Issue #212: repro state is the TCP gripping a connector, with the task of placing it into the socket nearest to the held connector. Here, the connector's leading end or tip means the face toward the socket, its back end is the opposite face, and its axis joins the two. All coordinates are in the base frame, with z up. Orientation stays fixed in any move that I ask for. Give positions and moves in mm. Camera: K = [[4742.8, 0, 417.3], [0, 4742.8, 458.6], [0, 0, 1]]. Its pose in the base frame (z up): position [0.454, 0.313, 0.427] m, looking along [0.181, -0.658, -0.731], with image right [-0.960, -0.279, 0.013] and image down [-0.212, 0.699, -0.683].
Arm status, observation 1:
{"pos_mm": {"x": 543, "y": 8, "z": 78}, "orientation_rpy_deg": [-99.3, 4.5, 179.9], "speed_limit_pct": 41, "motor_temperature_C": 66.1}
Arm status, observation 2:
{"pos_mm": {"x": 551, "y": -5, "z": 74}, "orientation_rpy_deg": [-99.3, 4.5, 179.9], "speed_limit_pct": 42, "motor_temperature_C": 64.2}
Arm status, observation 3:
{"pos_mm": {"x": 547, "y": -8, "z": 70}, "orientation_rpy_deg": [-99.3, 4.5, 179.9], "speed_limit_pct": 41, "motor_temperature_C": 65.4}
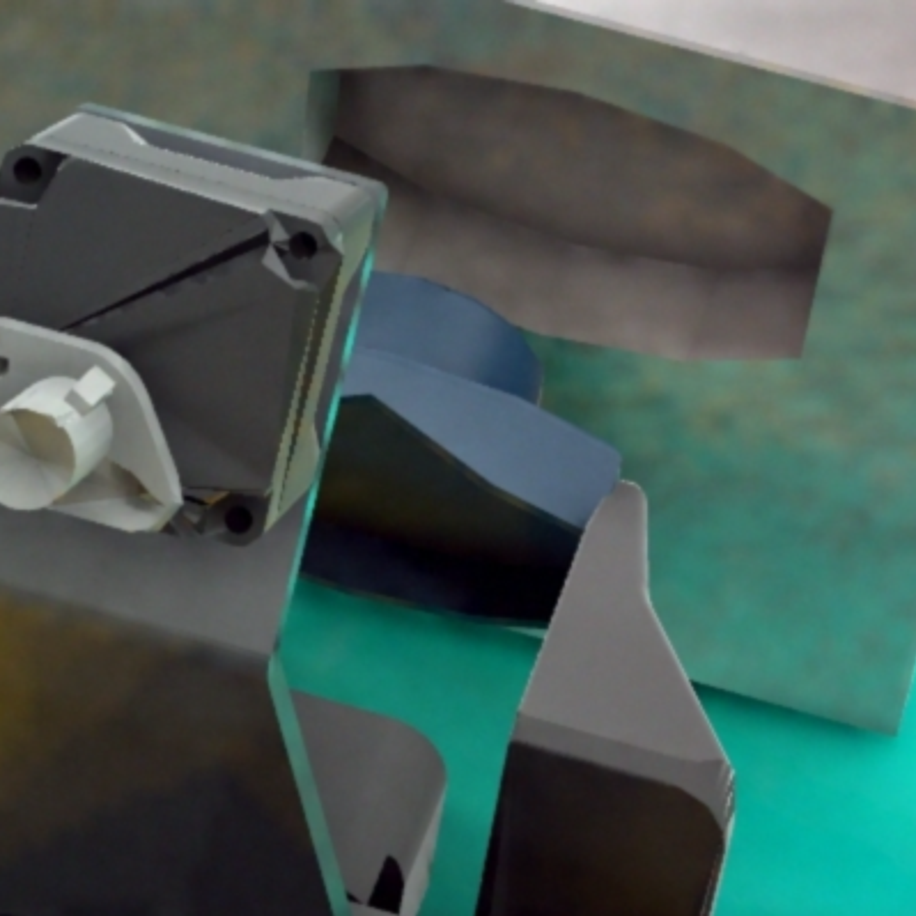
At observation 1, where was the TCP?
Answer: {"x": 543, "y": 8, "z": 78}
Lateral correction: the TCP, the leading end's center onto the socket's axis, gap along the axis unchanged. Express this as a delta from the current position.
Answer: {"x": -13, "y": 0, "z": 14}
